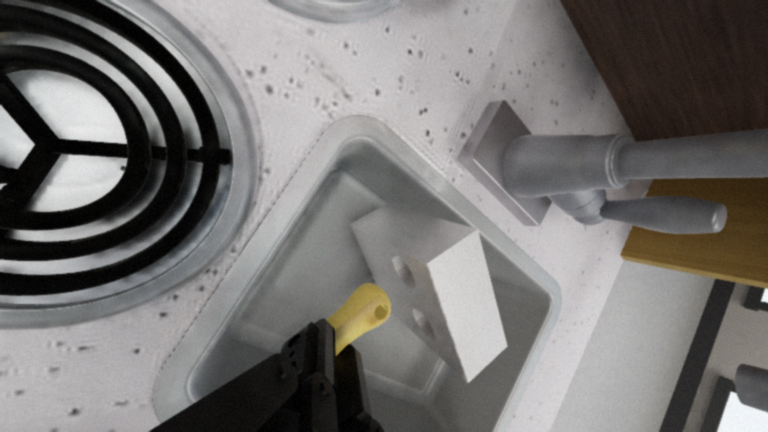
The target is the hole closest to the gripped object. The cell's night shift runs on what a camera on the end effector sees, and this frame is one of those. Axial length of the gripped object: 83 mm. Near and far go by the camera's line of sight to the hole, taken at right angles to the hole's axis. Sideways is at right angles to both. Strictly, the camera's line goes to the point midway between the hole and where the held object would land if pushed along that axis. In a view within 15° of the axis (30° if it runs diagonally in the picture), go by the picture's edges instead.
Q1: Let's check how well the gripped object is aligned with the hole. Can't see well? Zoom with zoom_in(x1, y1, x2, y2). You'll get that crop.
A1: zoom_in(300, 210, 470, 380)
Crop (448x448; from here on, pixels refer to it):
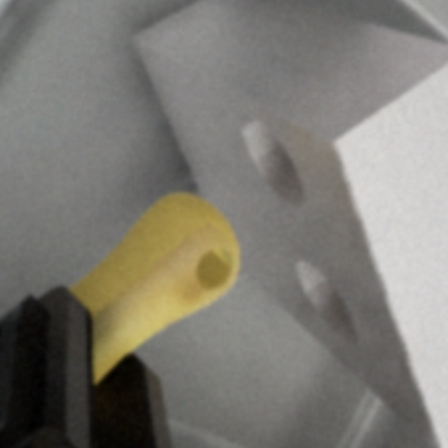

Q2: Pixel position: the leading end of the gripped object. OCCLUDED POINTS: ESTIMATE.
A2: x=224, y=217

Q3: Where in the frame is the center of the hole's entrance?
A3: x=271, y=161

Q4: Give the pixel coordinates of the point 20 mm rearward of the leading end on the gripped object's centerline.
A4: x=146, y=282

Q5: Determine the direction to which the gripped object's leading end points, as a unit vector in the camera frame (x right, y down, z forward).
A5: [0.77, -0.56, 0.30]

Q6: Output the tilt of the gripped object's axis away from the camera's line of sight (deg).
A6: 82

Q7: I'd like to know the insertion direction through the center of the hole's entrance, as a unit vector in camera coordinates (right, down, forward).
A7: [0.81, -0.46, 0.36]

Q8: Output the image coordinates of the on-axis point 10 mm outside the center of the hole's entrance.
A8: x=236, y=184

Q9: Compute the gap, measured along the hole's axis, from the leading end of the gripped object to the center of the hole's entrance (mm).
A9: 19.6

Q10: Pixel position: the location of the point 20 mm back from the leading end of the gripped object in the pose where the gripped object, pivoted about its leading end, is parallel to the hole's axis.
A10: x=141, y=273

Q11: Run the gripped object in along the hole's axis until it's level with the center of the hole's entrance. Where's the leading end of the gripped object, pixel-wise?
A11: x=297, y=167

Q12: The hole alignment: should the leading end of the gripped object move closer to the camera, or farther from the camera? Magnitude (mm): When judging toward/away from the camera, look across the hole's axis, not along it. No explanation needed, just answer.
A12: 12.7 mm farther

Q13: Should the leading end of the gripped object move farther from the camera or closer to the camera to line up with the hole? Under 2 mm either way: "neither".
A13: Farther

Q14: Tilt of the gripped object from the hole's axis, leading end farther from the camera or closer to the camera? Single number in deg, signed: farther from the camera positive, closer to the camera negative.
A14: -5

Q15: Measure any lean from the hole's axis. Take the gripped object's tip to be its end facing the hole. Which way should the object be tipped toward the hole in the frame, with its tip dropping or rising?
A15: dropping

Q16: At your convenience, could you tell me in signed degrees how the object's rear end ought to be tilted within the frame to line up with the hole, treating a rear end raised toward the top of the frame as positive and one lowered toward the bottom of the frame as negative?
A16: +5°
